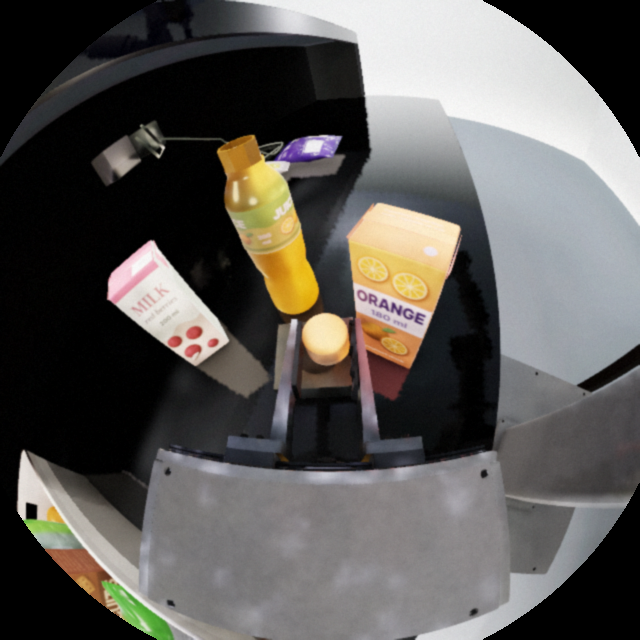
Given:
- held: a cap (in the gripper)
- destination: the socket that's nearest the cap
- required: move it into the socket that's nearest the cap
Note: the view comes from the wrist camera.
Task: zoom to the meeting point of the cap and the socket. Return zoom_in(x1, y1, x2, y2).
zoom_in(270, 280, 410, 420)
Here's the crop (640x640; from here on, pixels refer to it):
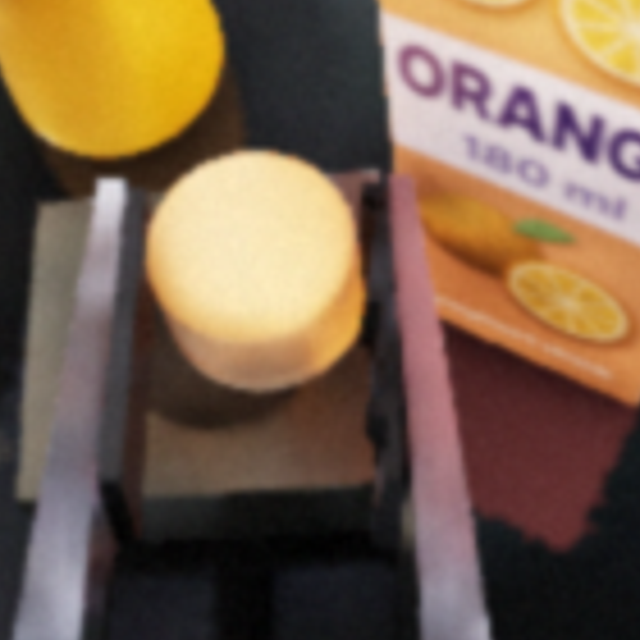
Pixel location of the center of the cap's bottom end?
(265, 294)
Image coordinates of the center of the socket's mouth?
(216, 332)
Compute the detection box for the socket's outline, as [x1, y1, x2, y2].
[116, 242, 318, 429]
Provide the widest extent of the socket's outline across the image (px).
205
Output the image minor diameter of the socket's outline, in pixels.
183
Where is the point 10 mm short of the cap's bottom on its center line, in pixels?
(256, 268)
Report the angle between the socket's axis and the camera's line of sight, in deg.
26
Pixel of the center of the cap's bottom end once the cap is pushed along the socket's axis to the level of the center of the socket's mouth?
(276, 327)
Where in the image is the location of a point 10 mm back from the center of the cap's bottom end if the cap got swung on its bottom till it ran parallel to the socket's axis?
(255, 264)
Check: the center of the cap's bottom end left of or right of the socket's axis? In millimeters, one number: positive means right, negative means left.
9
